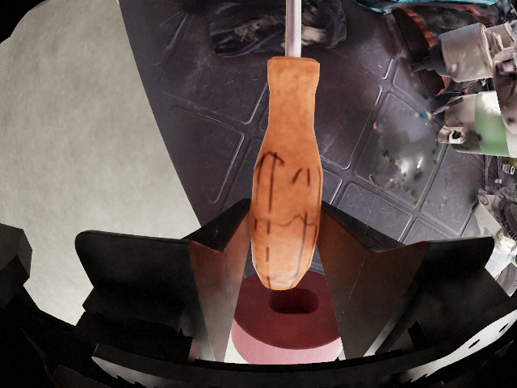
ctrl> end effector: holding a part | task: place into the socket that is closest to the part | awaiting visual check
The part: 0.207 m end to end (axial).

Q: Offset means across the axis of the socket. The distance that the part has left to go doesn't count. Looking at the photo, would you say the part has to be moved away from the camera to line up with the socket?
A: Yes
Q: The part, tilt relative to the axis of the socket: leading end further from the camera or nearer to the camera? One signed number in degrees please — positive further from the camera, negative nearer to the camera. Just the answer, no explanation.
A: 10
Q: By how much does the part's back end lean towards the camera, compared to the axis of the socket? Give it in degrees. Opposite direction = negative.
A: 10
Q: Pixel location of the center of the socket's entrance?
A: x=293, y=300
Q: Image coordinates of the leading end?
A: x=279, y=283
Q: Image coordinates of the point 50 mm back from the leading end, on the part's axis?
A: x=286, y=202
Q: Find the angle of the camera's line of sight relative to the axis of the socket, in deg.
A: 50°
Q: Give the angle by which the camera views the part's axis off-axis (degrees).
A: 44°
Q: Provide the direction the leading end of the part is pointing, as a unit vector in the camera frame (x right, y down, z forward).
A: [-0.01, 0.91, 0.42]
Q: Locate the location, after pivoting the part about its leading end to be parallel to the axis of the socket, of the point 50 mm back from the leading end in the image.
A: x=286, y=195
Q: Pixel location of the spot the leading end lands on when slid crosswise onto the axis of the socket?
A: x=297, y=276
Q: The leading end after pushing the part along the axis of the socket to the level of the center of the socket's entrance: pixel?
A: x=276, y=308
